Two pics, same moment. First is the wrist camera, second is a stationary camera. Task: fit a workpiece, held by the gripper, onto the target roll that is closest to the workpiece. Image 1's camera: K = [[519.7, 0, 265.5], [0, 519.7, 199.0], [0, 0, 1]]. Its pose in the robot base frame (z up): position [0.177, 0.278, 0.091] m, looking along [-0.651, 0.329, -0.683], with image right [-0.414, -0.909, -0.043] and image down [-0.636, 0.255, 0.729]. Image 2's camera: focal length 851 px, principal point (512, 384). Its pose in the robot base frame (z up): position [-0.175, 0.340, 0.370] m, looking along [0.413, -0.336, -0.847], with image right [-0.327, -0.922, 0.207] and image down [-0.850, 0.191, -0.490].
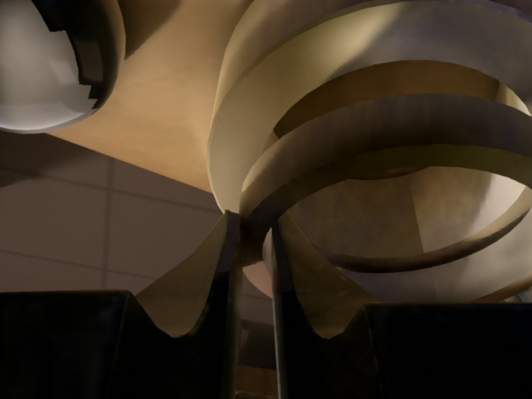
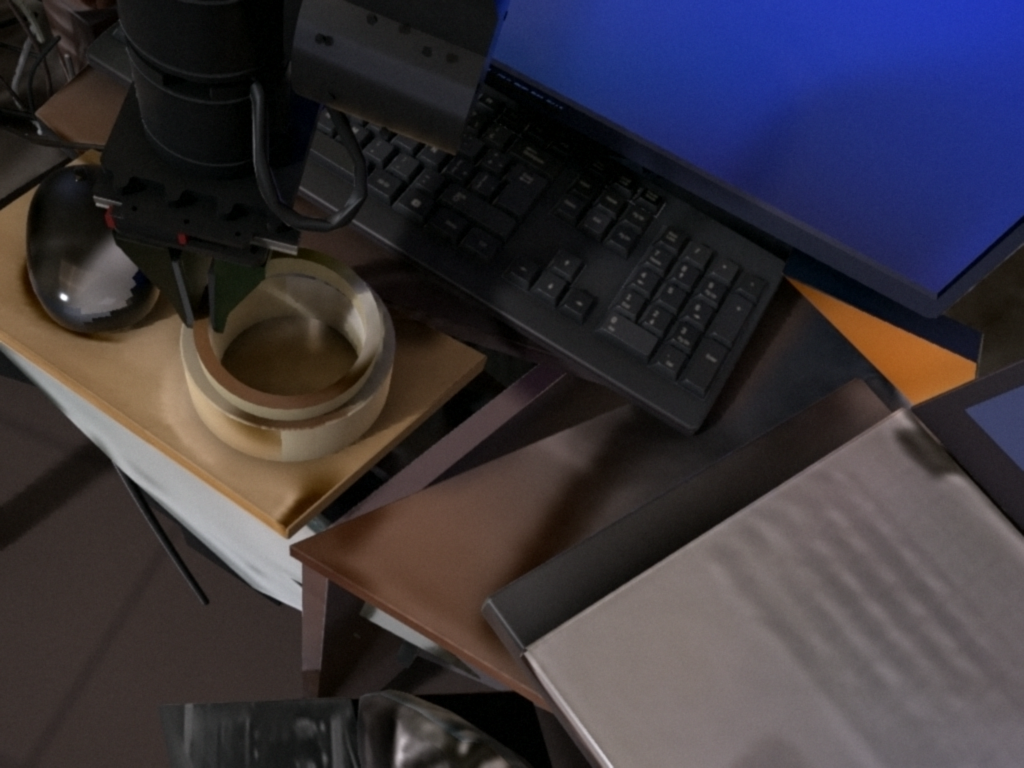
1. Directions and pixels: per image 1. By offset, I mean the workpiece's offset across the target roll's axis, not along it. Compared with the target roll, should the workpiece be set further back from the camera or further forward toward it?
Further forward
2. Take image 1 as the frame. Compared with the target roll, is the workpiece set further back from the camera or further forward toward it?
Further back
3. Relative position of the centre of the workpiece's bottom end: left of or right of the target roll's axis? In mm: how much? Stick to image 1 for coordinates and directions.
1.0 mm left
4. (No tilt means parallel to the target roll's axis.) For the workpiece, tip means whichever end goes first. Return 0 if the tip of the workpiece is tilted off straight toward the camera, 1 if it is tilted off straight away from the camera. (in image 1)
0
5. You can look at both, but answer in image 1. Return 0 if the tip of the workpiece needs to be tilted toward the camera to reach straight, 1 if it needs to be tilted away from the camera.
1
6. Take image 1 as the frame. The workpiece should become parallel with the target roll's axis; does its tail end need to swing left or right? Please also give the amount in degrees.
1° right
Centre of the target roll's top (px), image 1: (392, 177)
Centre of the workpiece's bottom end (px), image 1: (395, 210)
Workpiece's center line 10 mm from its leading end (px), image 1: (399, 240)
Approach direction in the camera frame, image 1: [0.04, -0.73, 0.68]
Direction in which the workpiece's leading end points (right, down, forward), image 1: [0.02, -0.81, 0.59]
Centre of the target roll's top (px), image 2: (290, 336)
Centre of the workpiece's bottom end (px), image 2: (289, 337)
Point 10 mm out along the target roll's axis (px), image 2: (290, 326)
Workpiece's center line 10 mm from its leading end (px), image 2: (289, 329)
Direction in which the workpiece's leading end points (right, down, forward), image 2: [-0.21, 0.38, 0.90]
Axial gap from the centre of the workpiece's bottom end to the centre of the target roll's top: 7.9 mm
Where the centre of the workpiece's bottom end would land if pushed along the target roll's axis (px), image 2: (289, 345)
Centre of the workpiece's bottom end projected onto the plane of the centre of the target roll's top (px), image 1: (391, 191)
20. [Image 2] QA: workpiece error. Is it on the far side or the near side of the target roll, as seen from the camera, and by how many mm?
Near side, 5.6 mm
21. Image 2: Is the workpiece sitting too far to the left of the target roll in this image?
Yes
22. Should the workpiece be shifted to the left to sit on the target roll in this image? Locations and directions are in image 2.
No
